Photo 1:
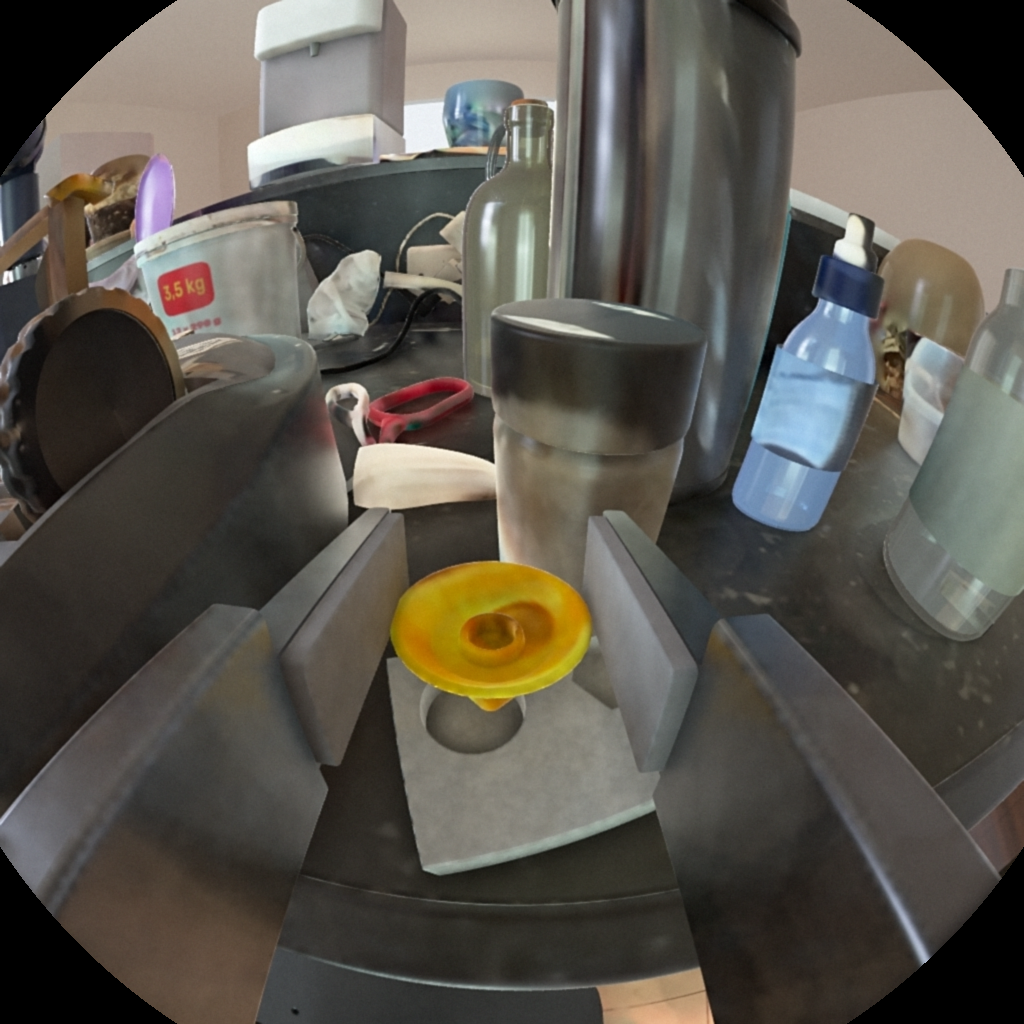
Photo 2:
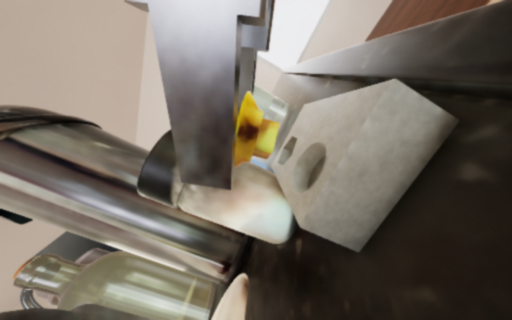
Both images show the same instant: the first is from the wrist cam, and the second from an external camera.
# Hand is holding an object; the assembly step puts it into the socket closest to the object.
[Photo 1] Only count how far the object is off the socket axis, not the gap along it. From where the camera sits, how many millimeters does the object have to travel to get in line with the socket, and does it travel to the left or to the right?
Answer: 5.0 mm, to the left
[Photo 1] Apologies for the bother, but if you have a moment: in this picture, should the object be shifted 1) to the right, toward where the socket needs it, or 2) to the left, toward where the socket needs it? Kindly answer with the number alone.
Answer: 2
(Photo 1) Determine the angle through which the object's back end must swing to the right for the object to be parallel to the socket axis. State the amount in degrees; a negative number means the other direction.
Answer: -1
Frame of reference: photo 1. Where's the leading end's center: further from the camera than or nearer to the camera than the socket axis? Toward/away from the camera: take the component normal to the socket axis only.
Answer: nearer
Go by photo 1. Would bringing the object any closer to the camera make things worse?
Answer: Yes
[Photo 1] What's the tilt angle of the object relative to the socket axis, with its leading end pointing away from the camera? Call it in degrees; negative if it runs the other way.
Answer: -11
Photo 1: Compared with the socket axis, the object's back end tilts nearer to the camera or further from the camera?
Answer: further
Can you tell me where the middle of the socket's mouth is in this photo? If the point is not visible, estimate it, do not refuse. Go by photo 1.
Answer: (472, 705)
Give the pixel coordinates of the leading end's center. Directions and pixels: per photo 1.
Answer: (491, 676)
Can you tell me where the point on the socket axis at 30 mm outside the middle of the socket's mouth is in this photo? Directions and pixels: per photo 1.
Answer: (463, 638)
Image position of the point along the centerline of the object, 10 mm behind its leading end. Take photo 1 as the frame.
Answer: (491, 642)
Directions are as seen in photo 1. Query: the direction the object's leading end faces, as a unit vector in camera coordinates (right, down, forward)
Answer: [-0.02, 0.89, 0.45]
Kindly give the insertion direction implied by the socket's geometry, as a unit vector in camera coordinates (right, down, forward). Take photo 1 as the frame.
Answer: [-0.02, 0.79, 0.62]
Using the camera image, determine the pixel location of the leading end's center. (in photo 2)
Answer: (273, 142)
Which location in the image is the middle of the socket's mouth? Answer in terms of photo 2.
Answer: (306, 167)
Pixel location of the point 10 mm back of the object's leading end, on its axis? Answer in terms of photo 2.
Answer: (252, 136)
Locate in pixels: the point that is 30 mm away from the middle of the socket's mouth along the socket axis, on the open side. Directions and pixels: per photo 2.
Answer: (248, 138)
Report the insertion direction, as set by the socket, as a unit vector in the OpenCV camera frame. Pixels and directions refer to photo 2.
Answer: [0.89, 0.42, 0.14]
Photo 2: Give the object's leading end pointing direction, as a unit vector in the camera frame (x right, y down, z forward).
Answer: [0.96, 0.26, 0.05]
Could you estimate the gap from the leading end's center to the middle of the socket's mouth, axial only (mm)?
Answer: 18.6
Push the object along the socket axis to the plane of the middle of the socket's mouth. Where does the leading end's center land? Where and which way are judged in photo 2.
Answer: (306, 158)
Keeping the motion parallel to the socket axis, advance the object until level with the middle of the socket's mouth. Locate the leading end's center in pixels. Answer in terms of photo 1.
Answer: (493, 712)
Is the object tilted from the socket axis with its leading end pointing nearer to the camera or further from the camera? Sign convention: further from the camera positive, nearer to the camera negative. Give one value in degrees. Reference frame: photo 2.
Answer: -4
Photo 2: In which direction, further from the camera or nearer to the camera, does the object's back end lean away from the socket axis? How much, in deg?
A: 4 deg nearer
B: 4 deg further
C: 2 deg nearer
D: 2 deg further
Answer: B
